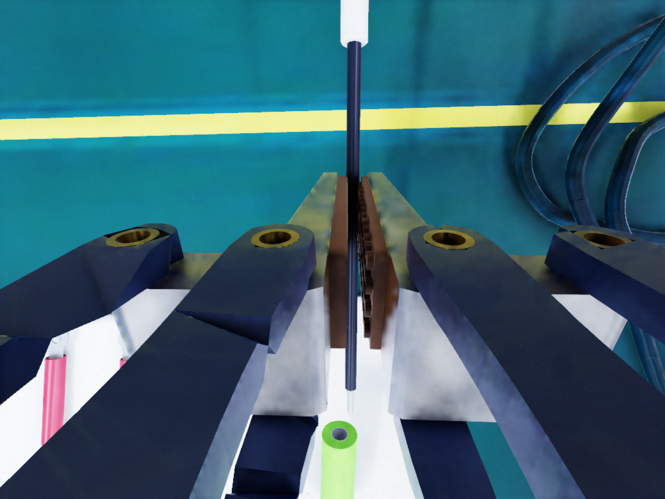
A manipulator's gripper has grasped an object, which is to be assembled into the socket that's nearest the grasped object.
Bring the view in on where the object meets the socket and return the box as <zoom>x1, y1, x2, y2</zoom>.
<zoom>270, 340, 410, 480</zoom>
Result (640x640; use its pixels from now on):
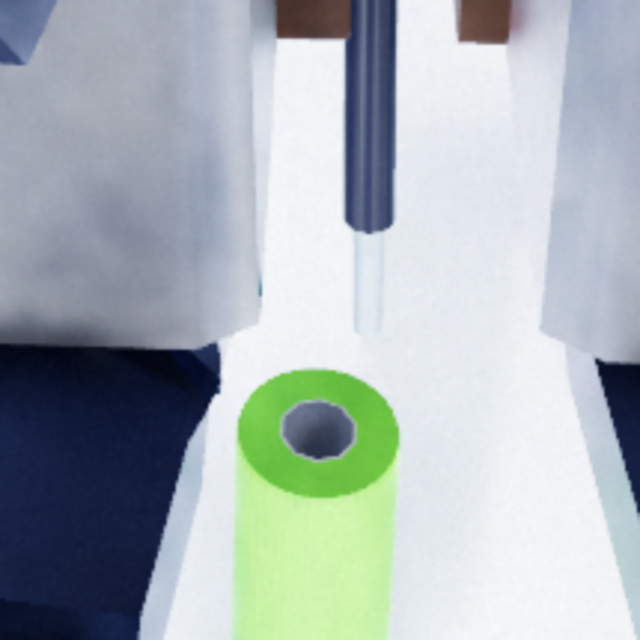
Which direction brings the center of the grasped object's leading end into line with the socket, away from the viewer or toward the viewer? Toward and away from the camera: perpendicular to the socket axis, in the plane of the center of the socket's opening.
away
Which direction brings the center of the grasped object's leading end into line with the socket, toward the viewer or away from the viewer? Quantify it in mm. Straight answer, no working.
away, 2 mm
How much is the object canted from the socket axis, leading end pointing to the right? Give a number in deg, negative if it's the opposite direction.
2
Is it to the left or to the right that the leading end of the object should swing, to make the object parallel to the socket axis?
left
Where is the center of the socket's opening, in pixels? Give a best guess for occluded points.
[318, 429]
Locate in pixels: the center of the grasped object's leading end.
[367, 327]
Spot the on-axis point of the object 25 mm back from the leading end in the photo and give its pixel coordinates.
[370, 41]
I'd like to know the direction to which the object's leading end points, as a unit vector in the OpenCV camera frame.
[0.00, 0.98, 0.22]
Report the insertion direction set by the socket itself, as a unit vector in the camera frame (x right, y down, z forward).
[-0.03, 0.97, 0.24]
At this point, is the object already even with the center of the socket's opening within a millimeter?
no
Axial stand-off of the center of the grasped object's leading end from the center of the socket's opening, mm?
12 mm
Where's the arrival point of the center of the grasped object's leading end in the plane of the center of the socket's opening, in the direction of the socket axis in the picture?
[361, 451]
